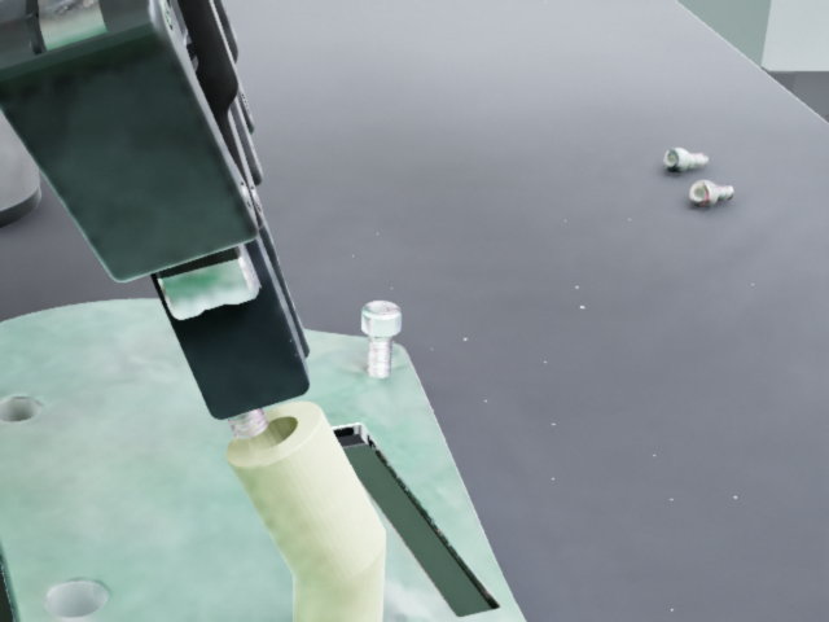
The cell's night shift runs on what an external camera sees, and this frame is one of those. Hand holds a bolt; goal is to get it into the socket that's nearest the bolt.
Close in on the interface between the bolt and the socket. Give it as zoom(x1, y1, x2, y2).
zoom(210, 370, 340, 500)
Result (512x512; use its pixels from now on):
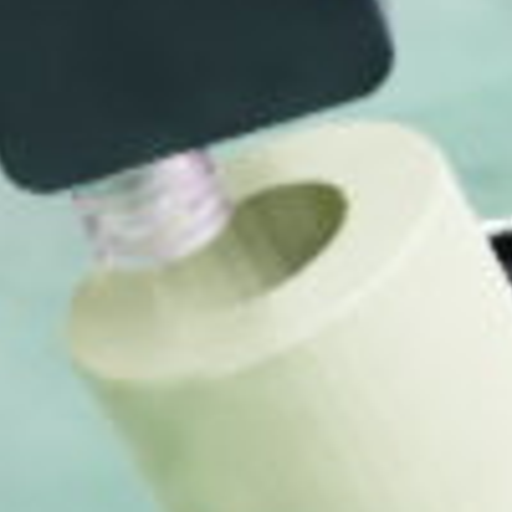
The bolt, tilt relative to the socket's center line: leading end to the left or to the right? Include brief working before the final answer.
Leading end at (164, 229)
10 mm back along its center line: (98, 76)
If it were straight, that would be at (82, 82)
The difference has a component of 16.8 px to the right
At about 18.79 px/mm, that's 16.8 / 18.79 = 0.9 mm
Its back end leans asin(0.9 / 10) = 5° that way, so its leading end points to the left
Answer: Left
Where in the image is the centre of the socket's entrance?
(250, 247)
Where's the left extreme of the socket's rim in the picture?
(155, 300)
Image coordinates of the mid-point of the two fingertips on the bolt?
(215, 46)
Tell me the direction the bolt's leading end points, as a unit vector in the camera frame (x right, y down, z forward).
[0.31, 0.86, 0.41]
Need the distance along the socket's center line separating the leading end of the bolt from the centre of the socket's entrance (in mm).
3.3 mm
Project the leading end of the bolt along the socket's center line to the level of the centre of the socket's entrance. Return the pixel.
(191, 276)
